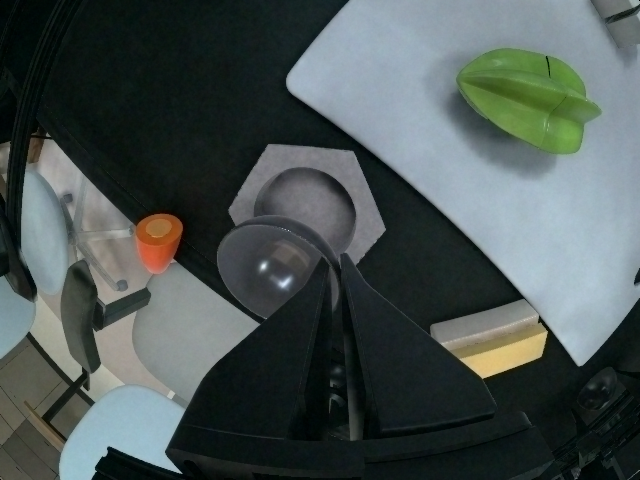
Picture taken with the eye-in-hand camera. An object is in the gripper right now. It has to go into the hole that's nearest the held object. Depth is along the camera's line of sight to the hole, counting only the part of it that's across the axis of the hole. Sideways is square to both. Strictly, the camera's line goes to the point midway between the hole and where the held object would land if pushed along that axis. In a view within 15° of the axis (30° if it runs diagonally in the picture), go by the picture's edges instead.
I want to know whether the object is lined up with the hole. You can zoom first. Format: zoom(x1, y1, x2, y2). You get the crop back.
zoom(140, 80, 400, 340)
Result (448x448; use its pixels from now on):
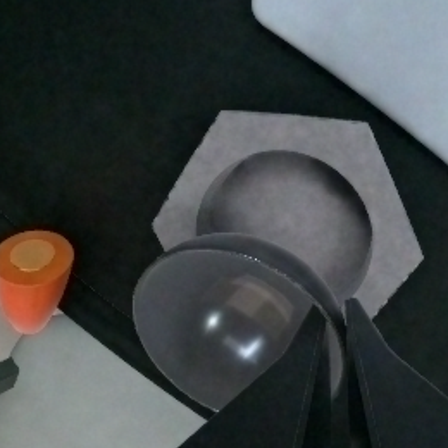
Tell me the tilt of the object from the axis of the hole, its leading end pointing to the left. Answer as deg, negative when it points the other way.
0
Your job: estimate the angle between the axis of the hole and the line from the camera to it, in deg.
18
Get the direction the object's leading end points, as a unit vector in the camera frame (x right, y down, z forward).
[0.26, -0.54, 0.80]
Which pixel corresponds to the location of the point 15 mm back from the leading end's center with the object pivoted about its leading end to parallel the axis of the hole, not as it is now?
(257, 305)
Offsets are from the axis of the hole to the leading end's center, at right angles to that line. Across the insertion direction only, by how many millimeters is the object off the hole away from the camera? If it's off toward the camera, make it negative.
+10.4 mm
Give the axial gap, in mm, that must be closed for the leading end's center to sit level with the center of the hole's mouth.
4.8 mm
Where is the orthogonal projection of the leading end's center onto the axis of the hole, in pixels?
(278, 245)
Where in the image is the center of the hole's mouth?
(281, 240)
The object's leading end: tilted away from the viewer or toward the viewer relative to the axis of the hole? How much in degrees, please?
16 degrees toward
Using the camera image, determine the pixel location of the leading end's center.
(269, 283)
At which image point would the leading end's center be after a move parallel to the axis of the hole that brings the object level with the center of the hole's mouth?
(272, 277)
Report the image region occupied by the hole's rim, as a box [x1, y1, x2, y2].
[195, 150, 372, 322]
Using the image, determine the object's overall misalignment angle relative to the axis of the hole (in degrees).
16
